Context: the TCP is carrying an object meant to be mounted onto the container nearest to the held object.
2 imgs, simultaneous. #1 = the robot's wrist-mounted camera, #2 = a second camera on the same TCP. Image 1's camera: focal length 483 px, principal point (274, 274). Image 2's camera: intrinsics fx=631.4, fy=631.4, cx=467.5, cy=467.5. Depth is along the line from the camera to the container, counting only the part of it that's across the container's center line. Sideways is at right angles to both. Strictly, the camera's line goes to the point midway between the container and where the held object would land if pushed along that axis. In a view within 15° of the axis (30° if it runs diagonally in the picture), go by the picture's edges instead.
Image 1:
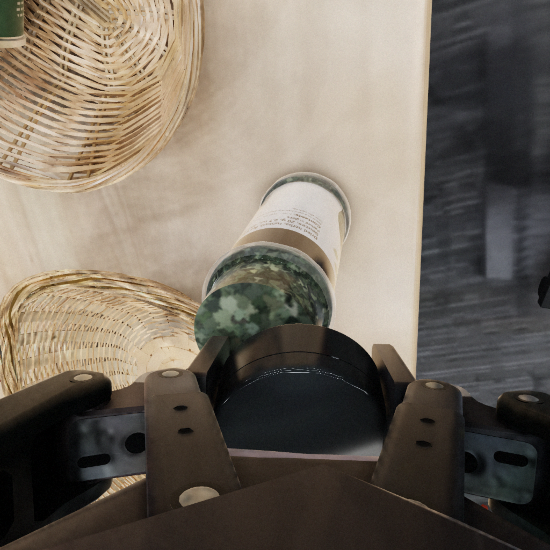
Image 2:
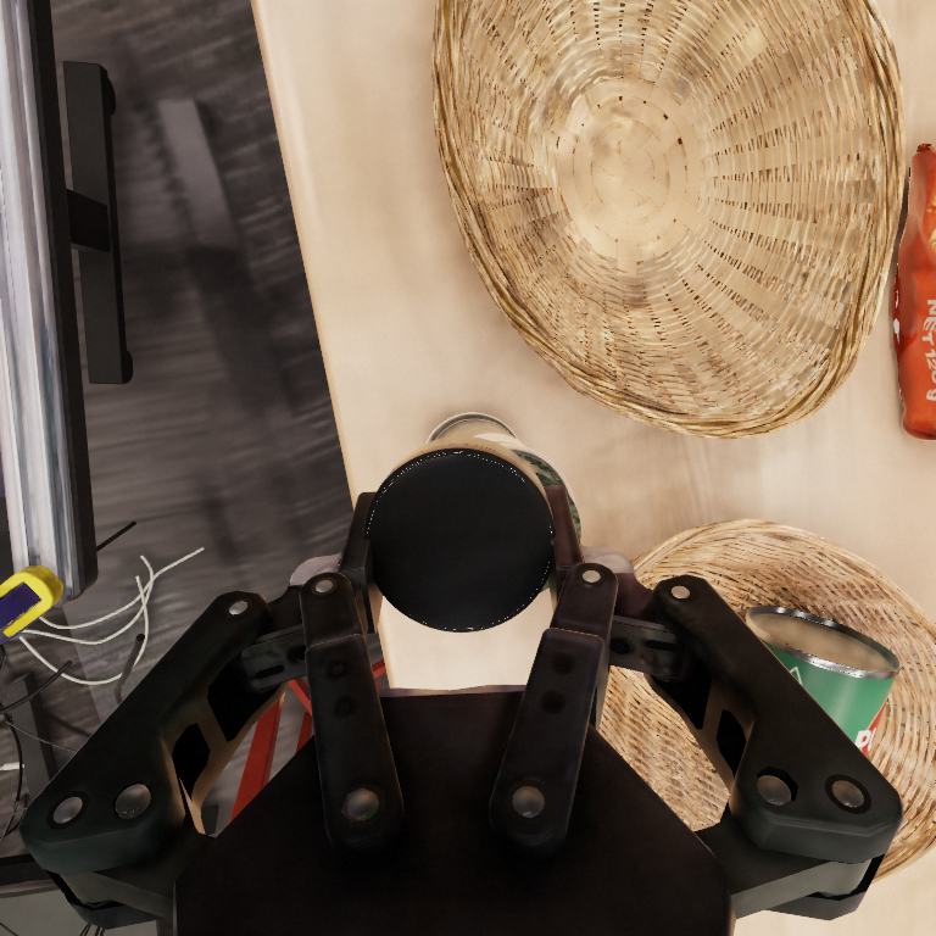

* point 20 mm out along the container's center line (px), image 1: (238, 377)
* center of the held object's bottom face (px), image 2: (462, 522)
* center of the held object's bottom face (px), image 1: (299, 390)
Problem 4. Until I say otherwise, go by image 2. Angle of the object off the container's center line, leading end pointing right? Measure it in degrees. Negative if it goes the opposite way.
8
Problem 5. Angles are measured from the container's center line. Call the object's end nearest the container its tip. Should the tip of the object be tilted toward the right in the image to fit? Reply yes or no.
no
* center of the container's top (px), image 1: (254, 338)
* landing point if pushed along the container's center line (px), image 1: (304, 368)
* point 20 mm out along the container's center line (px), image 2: (528, 557)
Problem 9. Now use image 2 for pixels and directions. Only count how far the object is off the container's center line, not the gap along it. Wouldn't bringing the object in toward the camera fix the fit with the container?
No
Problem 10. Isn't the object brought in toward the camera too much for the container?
Yes
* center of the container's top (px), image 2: (515, 535)
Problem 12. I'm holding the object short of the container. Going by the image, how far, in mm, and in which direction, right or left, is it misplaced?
12.4 mm, left
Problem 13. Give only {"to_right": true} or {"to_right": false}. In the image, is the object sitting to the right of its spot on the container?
{"to_right": false}
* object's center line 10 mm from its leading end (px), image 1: (299, 414)
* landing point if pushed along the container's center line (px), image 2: (459, 511)
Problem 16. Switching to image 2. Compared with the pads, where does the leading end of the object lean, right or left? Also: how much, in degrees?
1 degree right
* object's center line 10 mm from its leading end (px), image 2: (460, 533)
